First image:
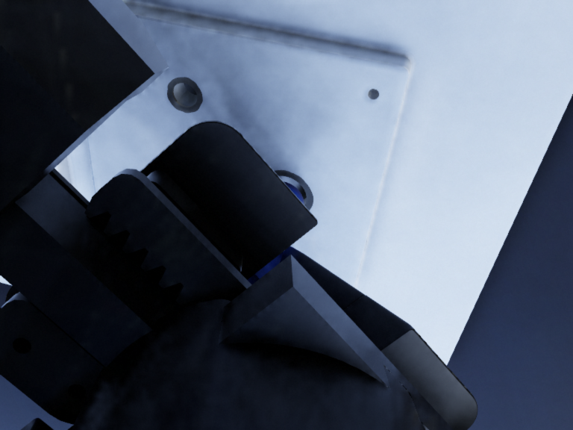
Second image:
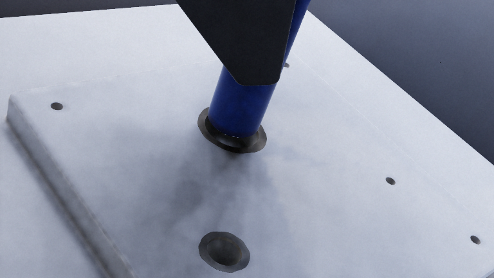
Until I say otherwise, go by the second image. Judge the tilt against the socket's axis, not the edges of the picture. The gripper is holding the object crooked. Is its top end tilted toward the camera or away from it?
toward
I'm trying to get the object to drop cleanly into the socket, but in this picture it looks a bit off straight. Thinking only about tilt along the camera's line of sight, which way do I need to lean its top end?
Away from the camera
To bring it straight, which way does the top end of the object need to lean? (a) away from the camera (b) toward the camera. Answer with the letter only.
a
